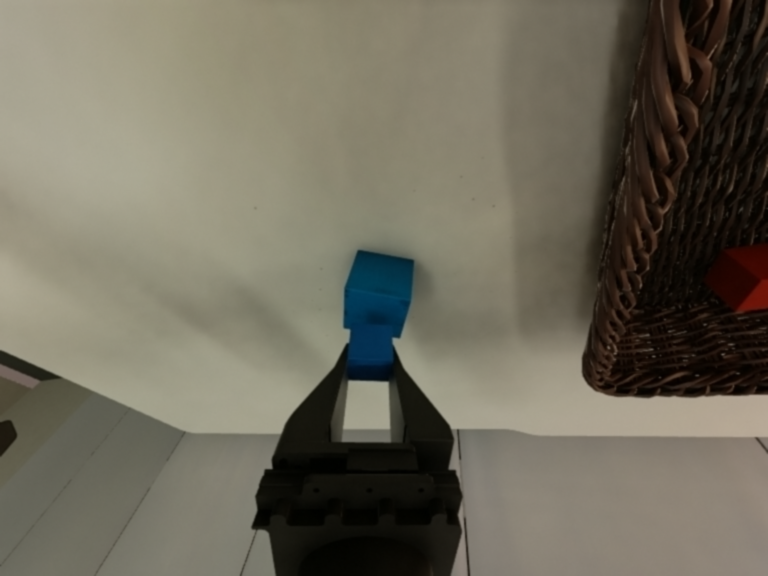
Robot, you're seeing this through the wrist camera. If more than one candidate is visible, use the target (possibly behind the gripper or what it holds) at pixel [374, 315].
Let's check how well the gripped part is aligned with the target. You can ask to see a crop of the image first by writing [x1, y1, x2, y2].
[320, 250, 440, 370]
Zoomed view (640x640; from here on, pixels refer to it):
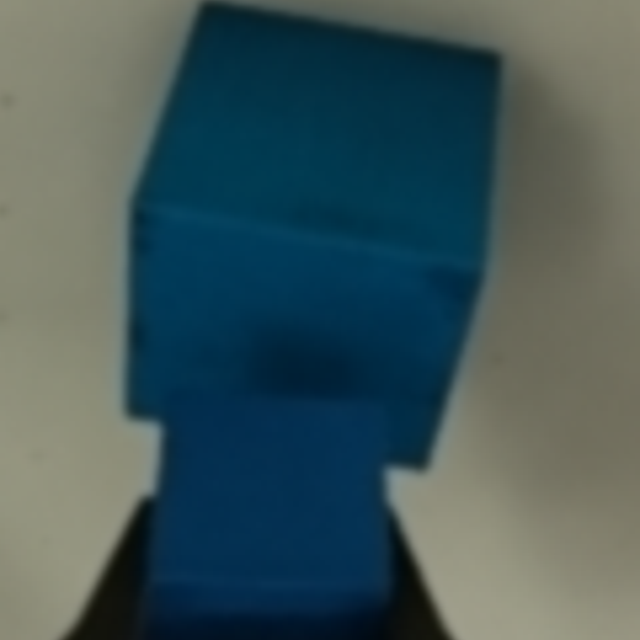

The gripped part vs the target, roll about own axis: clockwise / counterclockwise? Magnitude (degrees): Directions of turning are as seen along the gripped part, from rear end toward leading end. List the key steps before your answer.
Across its leading end, its midline runs from (164, 453) to (372, 464)
Matched to the target, that would run from (164, 452) to (371, 465)
So it's rolled about 2° counterclockwise
=> counterclockwise, 2 deg

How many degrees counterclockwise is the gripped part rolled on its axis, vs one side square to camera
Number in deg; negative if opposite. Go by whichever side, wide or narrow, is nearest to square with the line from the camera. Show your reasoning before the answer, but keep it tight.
Across its leading end, its midline runs from (164, 453) to (372, 464)
Square to the camera, that would run from (164, 456) to (372, 461)
So it's rolled about 2° clockwise
=> -2

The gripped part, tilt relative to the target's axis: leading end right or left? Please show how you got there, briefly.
Leading end at (268, 458)
20 mm back along its center line: (264, 586)
If it were straight, that would be at (243, 584)
The difference has a component of 21.3 px right
At about 7.68 px/mm, that's 21.3 / 7.68 = 2.8 mm
Its rear end leans asin(2.8 / 20) = 8° that way, so its leading end points left
=> left

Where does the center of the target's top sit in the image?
(289, 351)

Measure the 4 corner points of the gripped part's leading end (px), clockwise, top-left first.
(165, 388), (384, 399), (361, 522), (163, 512)

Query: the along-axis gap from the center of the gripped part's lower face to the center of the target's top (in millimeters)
18.1 mm

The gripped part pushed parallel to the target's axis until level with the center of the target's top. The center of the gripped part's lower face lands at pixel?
(288, 360)

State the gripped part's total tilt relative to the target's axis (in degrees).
8 deg
